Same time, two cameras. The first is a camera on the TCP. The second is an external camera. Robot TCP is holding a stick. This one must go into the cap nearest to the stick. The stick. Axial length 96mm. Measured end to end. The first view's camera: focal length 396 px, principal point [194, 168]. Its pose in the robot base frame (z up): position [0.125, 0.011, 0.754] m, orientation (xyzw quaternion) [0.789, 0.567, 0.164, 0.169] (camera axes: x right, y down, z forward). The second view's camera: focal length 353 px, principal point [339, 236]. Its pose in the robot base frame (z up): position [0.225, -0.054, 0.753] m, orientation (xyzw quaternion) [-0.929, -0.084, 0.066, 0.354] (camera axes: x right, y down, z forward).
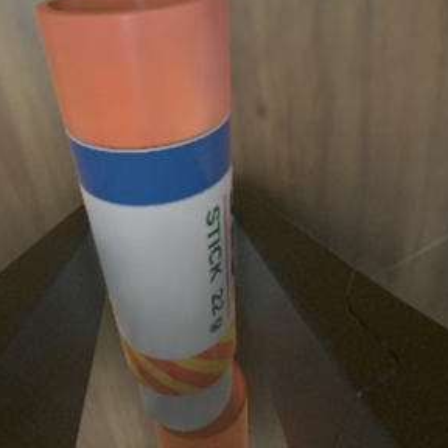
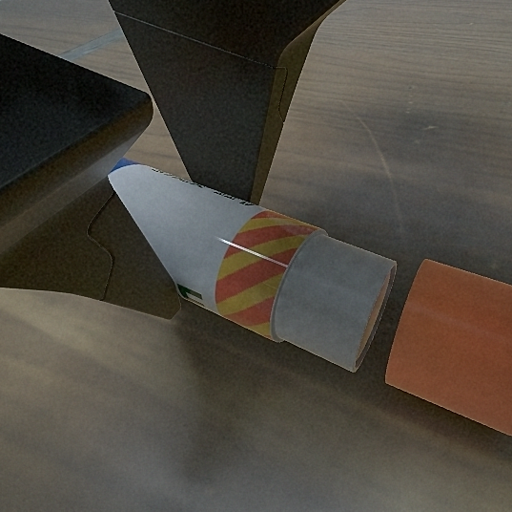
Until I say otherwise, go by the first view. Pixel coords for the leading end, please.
[186, 381]
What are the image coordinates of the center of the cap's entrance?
[197, 387]
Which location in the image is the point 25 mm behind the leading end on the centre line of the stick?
[177, 321]
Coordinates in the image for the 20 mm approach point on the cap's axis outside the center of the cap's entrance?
[192, 337]
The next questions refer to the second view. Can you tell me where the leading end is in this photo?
[376, 316]
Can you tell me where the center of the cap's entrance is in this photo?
[407, 319]
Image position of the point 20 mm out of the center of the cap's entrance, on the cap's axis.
[324, 289]
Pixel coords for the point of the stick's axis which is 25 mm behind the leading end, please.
[275, 273]
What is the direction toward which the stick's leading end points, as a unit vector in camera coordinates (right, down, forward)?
[0.91, 0.33, -0.27]
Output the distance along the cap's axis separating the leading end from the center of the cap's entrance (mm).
5.9
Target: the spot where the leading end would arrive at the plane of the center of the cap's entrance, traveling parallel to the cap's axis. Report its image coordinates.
[403, 326]
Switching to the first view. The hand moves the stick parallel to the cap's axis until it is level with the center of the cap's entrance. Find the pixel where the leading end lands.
[188, 395]
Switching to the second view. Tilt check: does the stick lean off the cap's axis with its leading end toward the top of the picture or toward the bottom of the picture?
Down
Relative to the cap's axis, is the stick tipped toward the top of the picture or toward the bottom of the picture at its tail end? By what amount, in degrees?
2 deg up
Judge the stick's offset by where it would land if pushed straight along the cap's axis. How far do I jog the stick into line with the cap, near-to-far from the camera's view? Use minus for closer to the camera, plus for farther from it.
+3.0 mm
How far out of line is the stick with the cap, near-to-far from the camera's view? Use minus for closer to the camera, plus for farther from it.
-3.0 mm
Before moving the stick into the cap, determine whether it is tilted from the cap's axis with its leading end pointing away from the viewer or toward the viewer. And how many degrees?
4 deg away
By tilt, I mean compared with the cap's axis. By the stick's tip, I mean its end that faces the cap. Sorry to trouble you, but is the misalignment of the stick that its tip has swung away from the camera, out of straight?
Yes
